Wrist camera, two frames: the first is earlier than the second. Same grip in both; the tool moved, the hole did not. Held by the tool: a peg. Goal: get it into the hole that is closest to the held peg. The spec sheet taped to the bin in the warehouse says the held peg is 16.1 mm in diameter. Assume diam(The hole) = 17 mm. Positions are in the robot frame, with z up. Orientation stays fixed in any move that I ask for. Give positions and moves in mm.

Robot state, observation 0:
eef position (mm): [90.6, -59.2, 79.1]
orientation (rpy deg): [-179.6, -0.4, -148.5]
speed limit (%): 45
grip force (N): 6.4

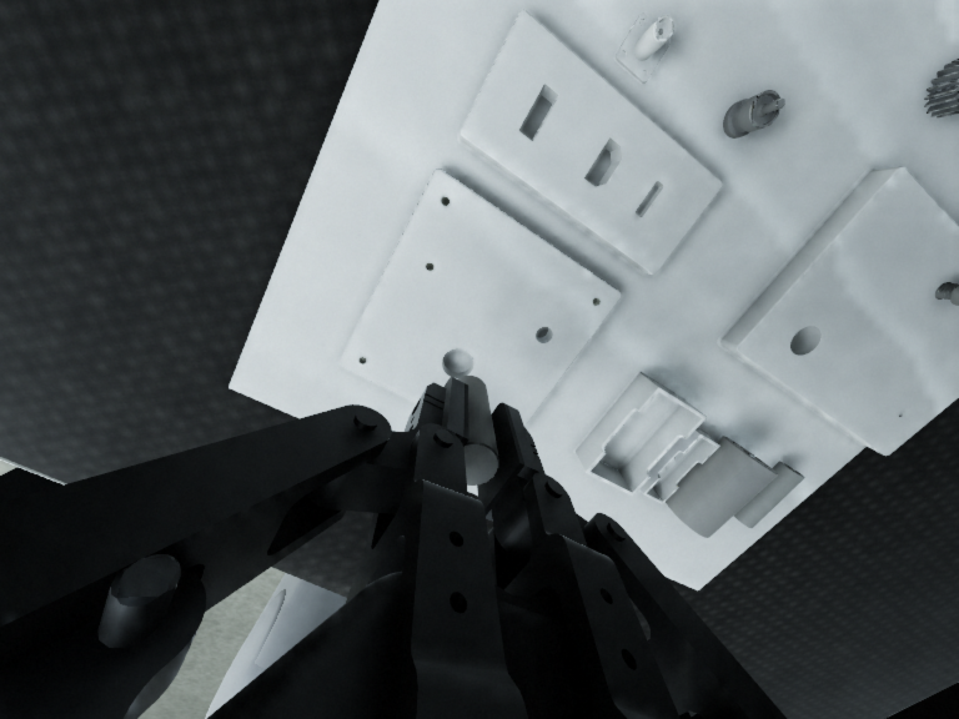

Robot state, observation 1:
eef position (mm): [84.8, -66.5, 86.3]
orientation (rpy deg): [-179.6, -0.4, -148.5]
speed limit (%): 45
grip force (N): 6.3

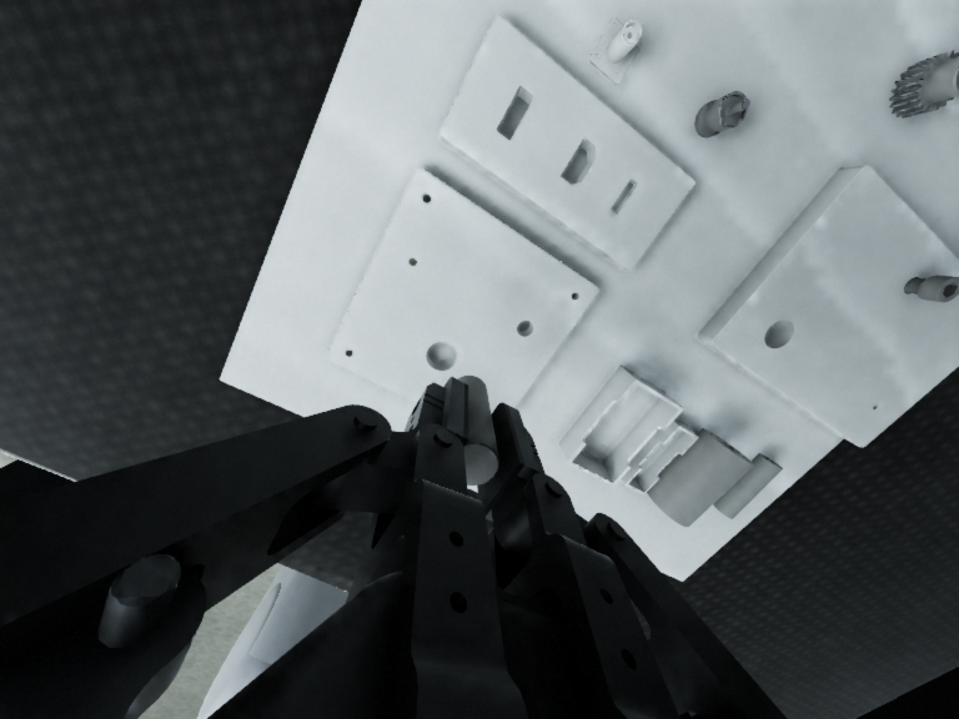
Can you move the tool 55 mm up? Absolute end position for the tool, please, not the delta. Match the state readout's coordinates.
[84.8, -66.5, 141.3]
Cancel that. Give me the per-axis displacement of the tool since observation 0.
[-5.8, -7.3, 7.2]
